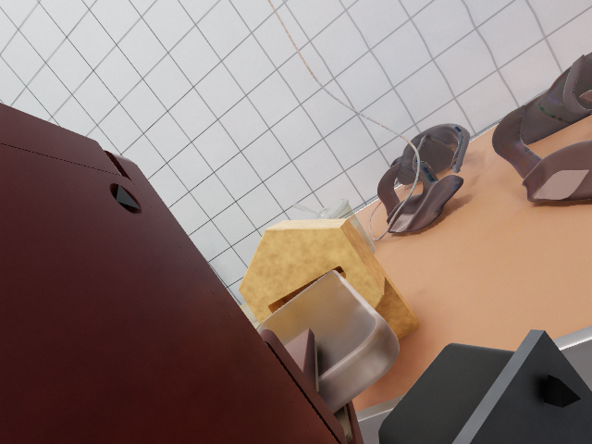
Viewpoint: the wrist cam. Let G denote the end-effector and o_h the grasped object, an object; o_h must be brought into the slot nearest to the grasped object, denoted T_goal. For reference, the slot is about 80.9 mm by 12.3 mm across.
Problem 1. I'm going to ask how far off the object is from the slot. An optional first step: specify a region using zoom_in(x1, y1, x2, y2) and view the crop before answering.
zoom_in(220, 230, 390, 400)
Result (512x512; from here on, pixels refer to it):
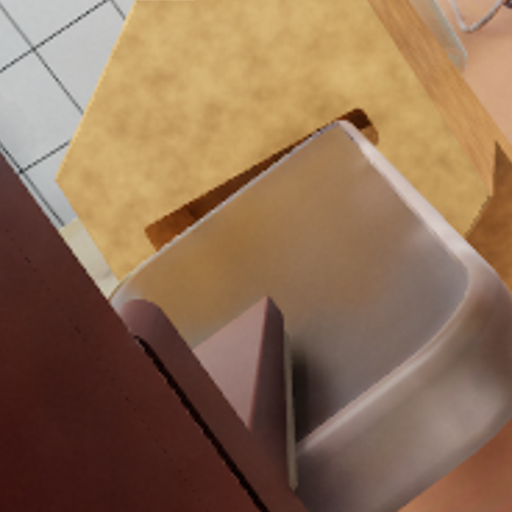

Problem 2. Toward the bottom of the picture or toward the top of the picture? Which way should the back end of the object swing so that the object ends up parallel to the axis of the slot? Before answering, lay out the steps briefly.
Leading end at (238, 215)
50 mm back along its center line: (236, 264)
If it were straight, that would be at (177, 304)
The difference has a component of 41.7 px toward the top of the picture
At about 4.19 px/mm, that's 41.7 / 4.19 = 10.0 mm
Its back end leans asin(10.0 / 50) = 12° that way, so its leading end points toward the bottom of the picture
Answer: Down

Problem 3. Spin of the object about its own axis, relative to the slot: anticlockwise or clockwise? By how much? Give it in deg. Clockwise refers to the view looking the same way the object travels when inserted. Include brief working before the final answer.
Across its leading end, its midline runs from (143, 286) to (332, 144)
Matched to the slot, that would run from (138, 279) to (337, 151)
So it's rolled about 4° anticlockwise
Answer: Anticlockwise, 4 deg

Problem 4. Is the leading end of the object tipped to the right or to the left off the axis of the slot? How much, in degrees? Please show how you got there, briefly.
Leading end at (238, 215)
50 mm back along its center line: (236, 264)
If it were straight, that would be at (177, 304)
The difference has a component of 56.1 px to the right
At about 4.3 px/mm, that's 56.1 / 4.3 = 13.0 mm
Its back end leans asin(13.0 / 50) = 15° that way, so its leading end points to the left
Answer: Left, 15 deg
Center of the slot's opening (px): (257, 187)
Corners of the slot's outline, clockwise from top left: (142, 228), (360, 105), (384, 142), (163, 262)
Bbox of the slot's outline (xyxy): [142, 105, 384, 262]
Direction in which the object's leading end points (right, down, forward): [0.02, 0.04, 1.00]
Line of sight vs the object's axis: 12 deg
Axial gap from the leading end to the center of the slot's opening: 19.7 mm
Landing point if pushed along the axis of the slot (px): (256, 188)
